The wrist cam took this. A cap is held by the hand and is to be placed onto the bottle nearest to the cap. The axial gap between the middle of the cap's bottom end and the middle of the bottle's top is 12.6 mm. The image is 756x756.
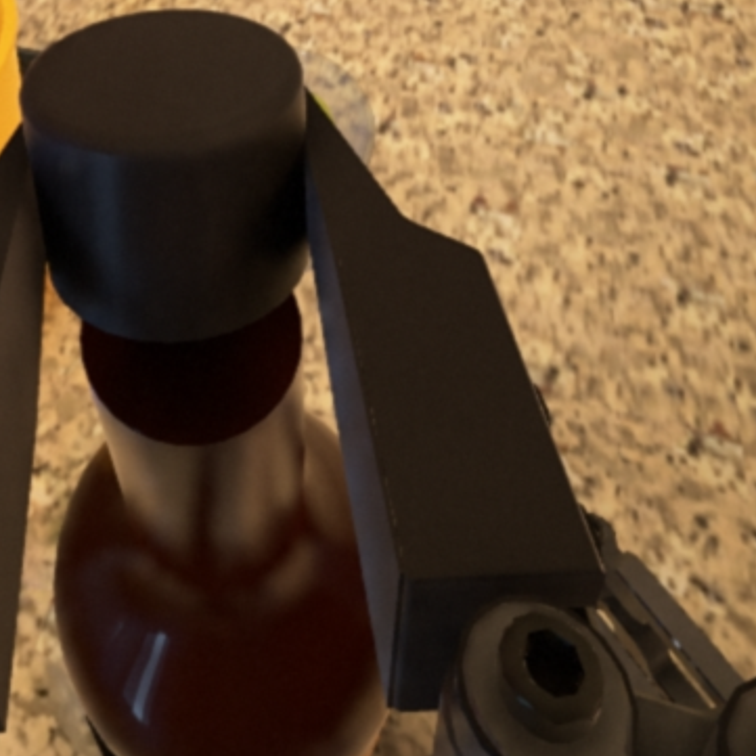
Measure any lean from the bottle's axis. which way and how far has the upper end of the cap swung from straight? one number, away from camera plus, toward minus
+21°
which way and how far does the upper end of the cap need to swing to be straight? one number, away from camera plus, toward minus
-21°
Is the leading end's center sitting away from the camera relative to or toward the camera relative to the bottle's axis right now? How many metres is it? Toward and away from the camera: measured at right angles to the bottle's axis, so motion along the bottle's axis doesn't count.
away, 0.004 m
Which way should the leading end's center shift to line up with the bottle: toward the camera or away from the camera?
toward
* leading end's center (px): (177, 243)
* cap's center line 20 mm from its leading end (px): (162, 97)
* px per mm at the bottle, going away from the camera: 7.8
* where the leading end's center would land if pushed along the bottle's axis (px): (185, 293)
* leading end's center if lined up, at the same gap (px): (181, 275)
